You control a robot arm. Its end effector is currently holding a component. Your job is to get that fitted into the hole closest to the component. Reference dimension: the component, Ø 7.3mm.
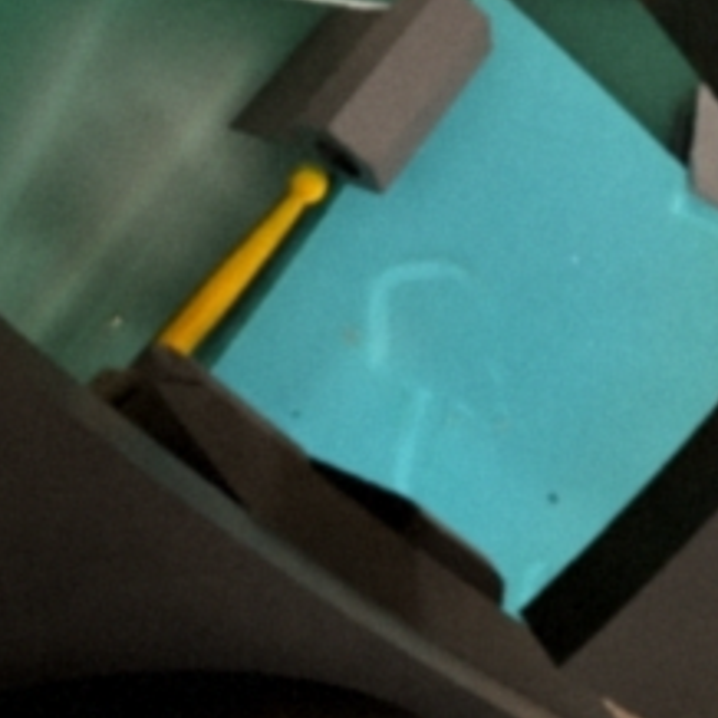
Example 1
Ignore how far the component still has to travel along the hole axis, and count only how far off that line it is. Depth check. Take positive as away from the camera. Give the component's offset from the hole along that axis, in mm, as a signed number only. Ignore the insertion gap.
-4.5
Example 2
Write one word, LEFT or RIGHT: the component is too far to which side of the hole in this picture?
LEFT
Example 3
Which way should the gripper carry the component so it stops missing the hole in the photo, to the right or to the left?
It should carry it to the right.
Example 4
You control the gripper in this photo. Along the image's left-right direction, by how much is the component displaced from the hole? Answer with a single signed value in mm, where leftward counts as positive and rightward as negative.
+1.7 mm
